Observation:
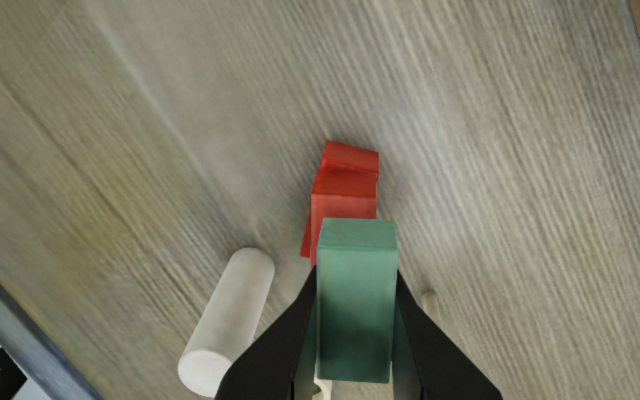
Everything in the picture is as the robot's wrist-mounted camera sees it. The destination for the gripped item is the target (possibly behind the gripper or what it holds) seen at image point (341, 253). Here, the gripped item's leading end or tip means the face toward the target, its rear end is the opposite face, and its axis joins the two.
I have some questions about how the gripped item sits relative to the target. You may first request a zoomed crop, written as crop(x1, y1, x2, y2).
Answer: crop(250, 150, 500, 400)
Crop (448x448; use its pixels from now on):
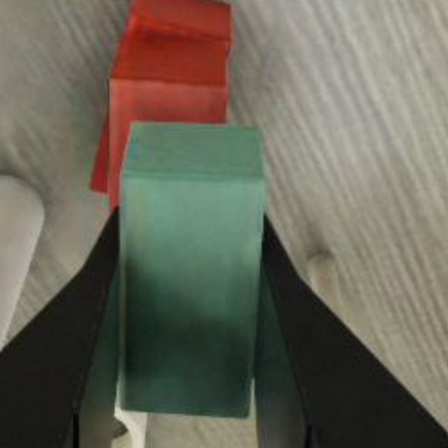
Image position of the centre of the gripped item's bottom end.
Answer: (190, 236)
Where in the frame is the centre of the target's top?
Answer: (164, 185)
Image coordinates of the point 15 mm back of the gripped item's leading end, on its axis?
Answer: (189, 269)
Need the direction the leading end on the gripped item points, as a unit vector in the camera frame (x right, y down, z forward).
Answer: [0.09, -0.34, 0.94]
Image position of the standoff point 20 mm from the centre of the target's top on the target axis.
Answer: (159, 229)
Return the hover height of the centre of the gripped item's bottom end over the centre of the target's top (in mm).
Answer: 16.0
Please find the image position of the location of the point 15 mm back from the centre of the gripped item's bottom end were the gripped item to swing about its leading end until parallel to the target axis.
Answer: (188, 274)
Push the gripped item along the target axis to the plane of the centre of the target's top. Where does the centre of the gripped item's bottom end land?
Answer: (192, 201)
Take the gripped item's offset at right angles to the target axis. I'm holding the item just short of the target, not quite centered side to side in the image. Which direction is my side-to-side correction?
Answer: Leftward.
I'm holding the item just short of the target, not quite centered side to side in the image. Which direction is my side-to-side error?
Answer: Rightward.
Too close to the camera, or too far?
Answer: Too far.
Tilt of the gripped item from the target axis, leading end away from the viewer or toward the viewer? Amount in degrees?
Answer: 5° away
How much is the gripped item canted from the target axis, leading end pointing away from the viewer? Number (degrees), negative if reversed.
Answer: 5
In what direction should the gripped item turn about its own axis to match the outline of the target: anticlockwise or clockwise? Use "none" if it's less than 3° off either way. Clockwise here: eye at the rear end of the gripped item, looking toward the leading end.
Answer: none
